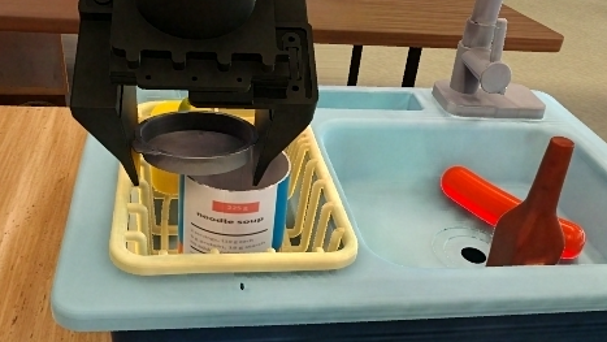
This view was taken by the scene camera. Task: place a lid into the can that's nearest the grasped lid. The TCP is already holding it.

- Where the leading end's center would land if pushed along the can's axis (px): [196, 161]
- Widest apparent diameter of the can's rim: 108 px
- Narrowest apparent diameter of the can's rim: 55 px
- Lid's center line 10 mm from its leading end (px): [197, 134]
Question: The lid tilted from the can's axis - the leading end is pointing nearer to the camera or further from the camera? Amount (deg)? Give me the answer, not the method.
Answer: 6 degrees nearer
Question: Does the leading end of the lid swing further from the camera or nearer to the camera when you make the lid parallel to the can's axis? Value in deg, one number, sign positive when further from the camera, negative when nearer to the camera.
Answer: 6
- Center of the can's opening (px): [235, 161]
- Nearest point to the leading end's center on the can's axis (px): [236, 152]
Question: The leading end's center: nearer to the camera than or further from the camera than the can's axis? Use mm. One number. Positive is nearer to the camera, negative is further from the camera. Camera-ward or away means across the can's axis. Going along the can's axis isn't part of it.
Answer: 1.8
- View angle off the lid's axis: 66 degrees
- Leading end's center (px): [197, 151]
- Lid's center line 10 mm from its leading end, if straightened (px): [197, 135]
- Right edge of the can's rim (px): [289, 164]
